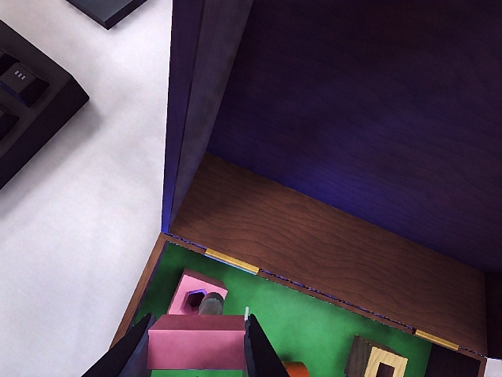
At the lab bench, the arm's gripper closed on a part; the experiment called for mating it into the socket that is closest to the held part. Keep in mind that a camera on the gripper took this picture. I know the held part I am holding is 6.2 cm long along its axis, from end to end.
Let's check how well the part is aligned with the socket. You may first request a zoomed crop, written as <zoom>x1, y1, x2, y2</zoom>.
<zoom>140, 240, 240, 340</zoom>
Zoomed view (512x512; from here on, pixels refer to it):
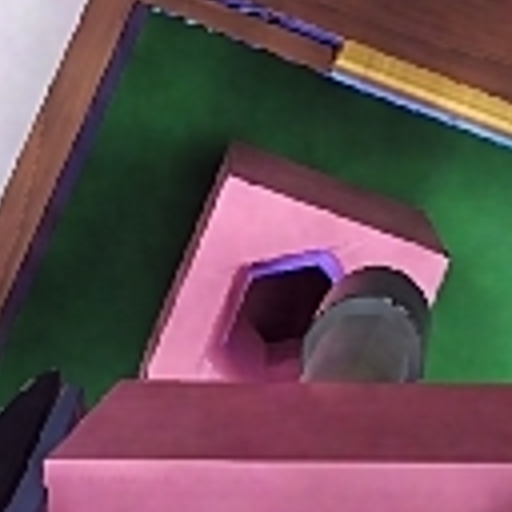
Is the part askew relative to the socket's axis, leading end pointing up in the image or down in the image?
down
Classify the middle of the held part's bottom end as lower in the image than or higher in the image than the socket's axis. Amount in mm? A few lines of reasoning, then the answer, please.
Leading end at (375, 324), socket at (293, 335)
Gap along the axis ≈ 12.1 mm
Pushed straight in, it lands at (367, 294)
Its miss has a component of 37.4 px up in the image
Scale that way ≈ 9.73 px/mm
Offset = 37.4 / 9.73 = 3.8 mm
So: 3.8 mm higher
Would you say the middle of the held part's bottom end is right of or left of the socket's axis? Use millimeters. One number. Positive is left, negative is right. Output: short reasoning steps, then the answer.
Leading end at (375, 324), socket at (293, 335)
Gap along the axis ≈ 12.1 mm
Pushed straight in, it lands at (367, 294)
Its miss has a component of 73.2 px right
Scale that way ≈ 9.42 px/mm
Offset = 73.2 / 9.42 = 7.8 mm
So: -7.8
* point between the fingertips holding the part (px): (317, 439)
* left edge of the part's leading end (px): (318, 325)
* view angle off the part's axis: 13°
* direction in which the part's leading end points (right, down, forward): [-0.04, 0.16, 0.99]
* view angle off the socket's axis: 15°
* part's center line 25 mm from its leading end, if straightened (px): (396, 403)
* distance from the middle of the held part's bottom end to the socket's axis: 8.7 mm
